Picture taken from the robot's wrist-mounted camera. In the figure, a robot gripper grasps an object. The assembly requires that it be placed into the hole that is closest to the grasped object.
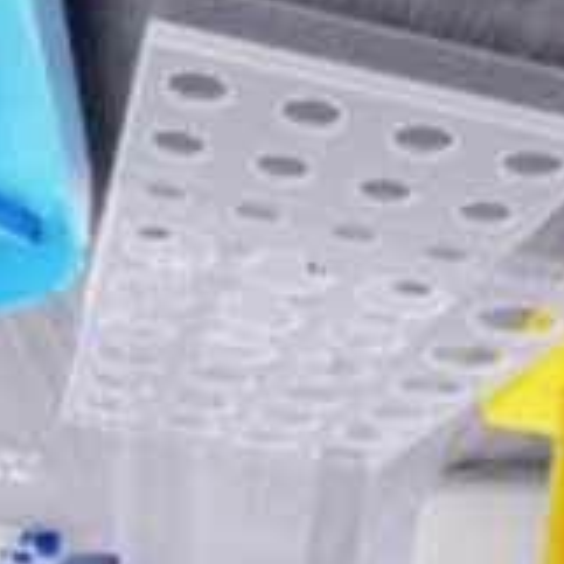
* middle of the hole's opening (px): [168, 249]
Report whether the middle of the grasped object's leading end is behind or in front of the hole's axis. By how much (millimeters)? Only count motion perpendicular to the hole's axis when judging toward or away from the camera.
in front, 6.0 mm
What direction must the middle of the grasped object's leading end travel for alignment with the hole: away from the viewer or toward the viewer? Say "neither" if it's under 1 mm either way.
away
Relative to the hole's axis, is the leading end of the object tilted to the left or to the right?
left
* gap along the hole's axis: 3.0 mm
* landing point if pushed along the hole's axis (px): [170, 232]
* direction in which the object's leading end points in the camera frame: [0.02, -0.88, 0.47]
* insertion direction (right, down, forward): [0.17, -0.96, 0.22]
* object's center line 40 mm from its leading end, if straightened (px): [119, 514]
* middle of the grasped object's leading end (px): [166, 251]
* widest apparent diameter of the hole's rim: 89 px
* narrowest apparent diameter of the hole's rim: 36 px
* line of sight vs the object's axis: 51°
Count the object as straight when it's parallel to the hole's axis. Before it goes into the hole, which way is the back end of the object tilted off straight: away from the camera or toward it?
The back end is tilted 16° toward the camera.
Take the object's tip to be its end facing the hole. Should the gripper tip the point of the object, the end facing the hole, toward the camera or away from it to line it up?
Toward the camera
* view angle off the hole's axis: 66°
